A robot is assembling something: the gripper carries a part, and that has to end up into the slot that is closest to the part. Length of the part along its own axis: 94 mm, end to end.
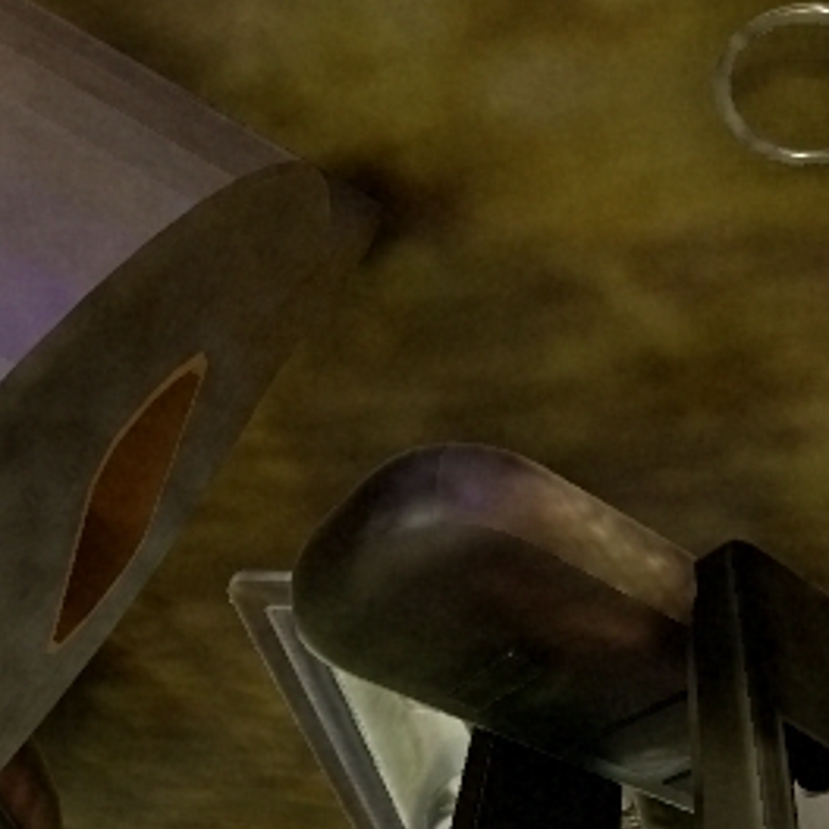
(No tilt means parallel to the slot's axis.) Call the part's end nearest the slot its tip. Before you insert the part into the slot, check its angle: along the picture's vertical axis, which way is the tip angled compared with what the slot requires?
Down
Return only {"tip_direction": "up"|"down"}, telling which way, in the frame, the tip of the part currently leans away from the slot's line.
{"tip_direction": "down"}
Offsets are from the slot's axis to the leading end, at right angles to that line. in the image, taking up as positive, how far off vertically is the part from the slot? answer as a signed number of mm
+7.9 mm
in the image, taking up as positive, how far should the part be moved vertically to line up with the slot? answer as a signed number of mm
-7.9 mm
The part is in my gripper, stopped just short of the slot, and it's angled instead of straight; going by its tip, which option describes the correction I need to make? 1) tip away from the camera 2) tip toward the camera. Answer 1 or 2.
1
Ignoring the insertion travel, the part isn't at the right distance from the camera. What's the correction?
Move it farther from the camera.
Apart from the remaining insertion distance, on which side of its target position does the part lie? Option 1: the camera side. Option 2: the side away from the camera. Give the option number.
1
